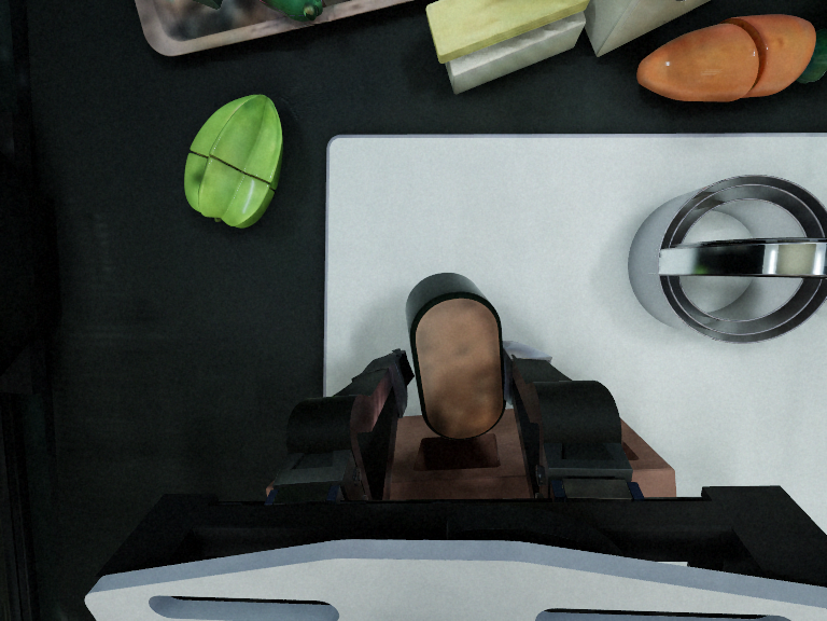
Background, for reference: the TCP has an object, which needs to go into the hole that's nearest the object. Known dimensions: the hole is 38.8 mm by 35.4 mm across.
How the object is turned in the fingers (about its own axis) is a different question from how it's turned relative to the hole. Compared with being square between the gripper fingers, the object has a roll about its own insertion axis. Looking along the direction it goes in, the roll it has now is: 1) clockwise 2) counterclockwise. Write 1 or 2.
2
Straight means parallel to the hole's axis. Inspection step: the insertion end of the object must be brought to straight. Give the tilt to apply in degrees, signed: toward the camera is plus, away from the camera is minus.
15.7°
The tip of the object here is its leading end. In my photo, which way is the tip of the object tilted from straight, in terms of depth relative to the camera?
Away from the camera
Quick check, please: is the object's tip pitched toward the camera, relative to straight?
No
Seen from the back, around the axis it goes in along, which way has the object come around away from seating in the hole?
Counterclockwise
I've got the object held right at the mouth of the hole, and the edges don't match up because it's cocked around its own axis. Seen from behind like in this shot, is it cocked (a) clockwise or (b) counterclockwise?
b
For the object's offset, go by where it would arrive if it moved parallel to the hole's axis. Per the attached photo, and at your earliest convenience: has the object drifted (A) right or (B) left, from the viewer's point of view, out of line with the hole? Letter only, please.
A
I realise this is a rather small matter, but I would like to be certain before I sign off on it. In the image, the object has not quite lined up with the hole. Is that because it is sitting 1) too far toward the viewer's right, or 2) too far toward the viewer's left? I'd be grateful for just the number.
1
